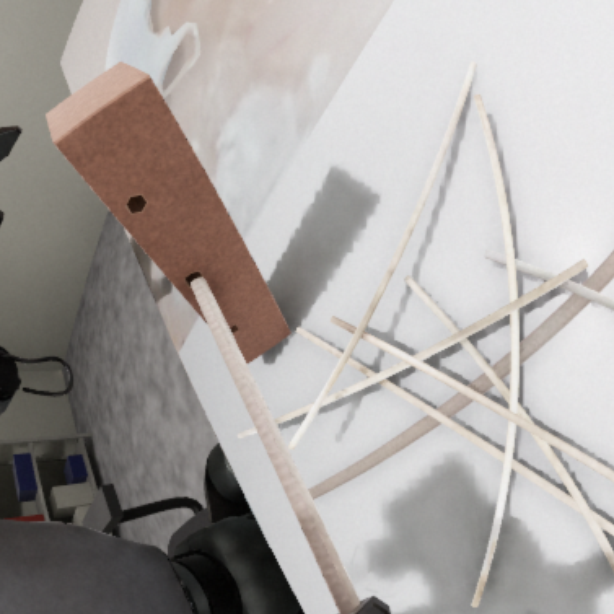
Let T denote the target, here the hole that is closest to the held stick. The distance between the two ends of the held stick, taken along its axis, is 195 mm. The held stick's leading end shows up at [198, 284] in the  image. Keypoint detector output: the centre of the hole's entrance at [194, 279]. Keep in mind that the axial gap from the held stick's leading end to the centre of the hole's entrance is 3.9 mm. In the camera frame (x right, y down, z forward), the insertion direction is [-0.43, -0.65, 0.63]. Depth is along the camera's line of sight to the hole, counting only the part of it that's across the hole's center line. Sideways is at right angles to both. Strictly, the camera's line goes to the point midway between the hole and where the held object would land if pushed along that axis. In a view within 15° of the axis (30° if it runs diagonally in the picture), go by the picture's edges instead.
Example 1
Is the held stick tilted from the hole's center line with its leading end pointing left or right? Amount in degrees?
Right, 6°

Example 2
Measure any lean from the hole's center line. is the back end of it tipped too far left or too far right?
left

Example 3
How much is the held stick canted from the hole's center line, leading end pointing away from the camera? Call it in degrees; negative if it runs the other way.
+6
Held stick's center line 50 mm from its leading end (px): [242, 378]
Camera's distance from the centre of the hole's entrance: 16.1 cm
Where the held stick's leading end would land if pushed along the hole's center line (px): [195, 278]
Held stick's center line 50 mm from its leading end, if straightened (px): [260, 377]
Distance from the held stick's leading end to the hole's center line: 0.5 mm
